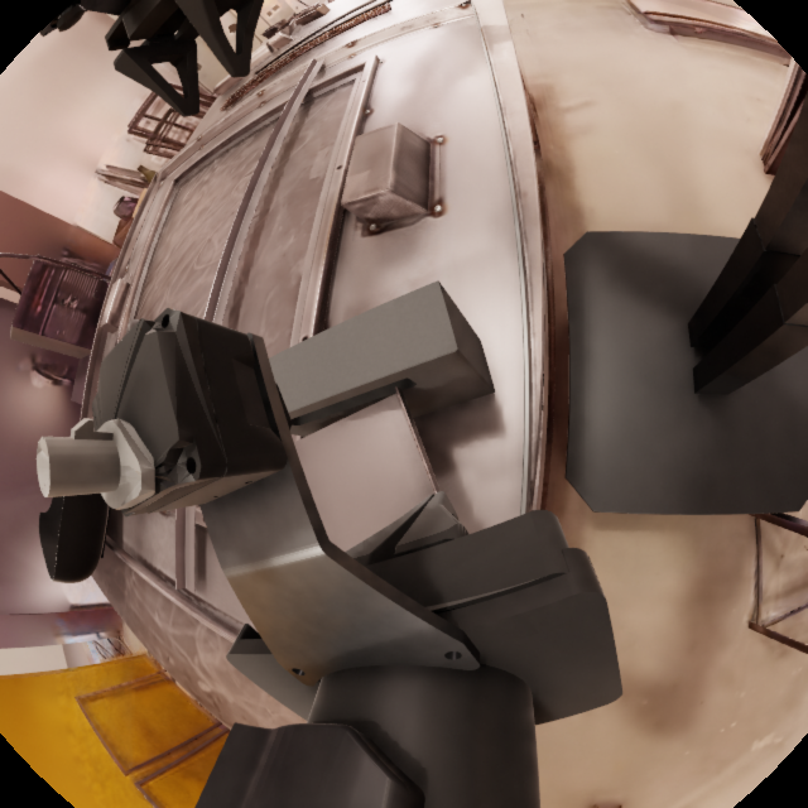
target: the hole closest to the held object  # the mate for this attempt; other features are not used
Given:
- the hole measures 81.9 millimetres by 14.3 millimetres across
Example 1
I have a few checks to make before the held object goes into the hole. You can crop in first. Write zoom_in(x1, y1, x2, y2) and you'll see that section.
zoom_in(230, 320, 500, 590)
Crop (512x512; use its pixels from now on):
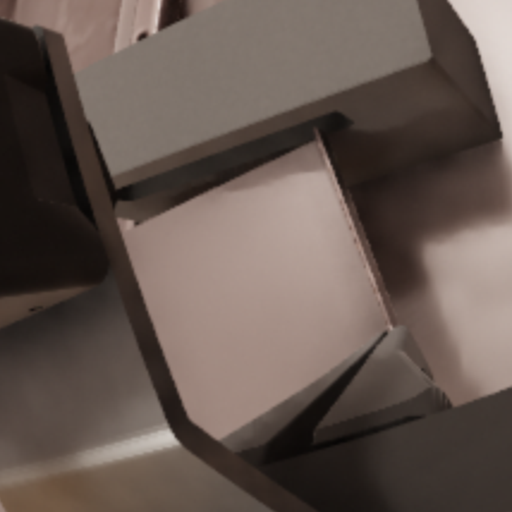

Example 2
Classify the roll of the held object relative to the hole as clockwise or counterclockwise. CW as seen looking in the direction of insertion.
clockwise

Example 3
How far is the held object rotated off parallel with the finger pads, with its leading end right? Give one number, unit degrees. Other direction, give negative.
0

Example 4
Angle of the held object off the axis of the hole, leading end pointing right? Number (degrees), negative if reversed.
-9
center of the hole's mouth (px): (218,162)
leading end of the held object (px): (203,188)
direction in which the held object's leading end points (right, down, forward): [-0.34, -0.90, 0.26]
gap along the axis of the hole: 5.9 mm
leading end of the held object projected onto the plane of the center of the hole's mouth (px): (200,169)
